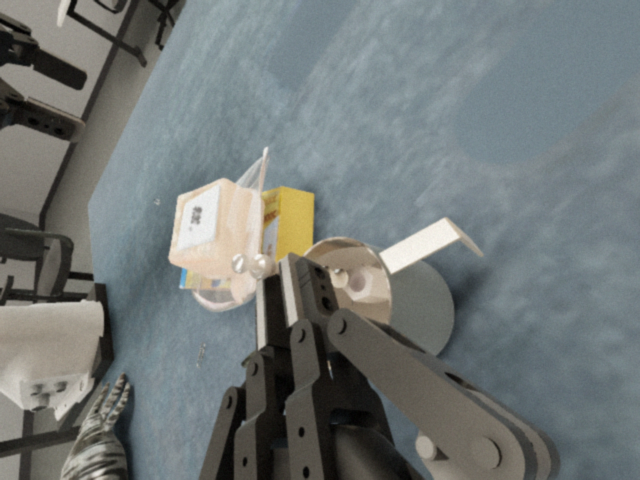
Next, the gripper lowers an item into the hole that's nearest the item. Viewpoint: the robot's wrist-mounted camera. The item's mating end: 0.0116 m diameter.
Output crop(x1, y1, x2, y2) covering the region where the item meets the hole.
crop(290, 230, 390, 330)
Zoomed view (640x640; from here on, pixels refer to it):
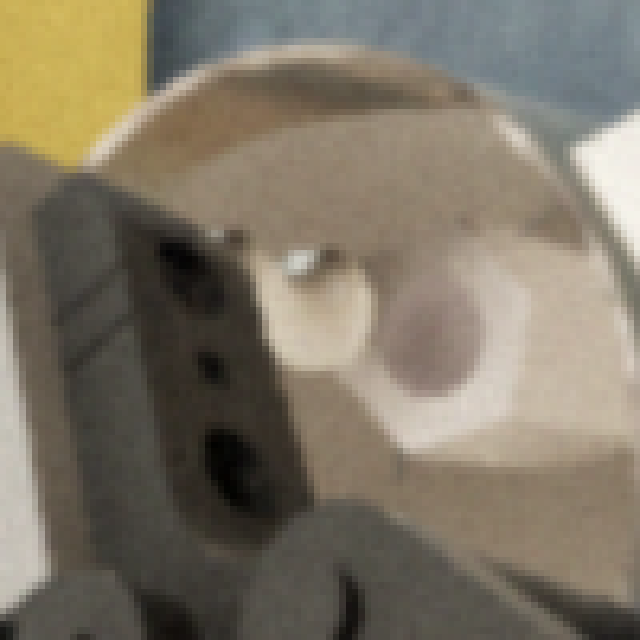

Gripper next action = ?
Shift the item 4.1 mm towards the camera. Then push it straight in.

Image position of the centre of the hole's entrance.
x=431, y=335

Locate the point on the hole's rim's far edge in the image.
x=380, y=326

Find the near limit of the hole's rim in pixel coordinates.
x=484, y=346

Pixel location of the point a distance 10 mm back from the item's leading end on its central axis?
x=267, y=302

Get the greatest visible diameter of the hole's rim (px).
124 px

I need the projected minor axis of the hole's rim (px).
104 px

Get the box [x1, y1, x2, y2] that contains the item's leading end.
[278, 251, 377, 371]

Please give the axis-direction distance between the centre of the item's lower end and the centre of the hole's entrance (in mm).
12.9 mm

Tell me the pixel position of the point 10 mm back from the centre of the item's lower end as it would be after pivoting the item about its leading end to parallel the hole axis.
x=265, y=299

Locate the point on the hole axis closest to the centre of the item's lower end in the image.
x=360, y=322

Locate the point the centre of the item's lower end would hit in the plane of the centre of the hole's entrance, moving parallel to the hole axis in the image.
x=398, y=325
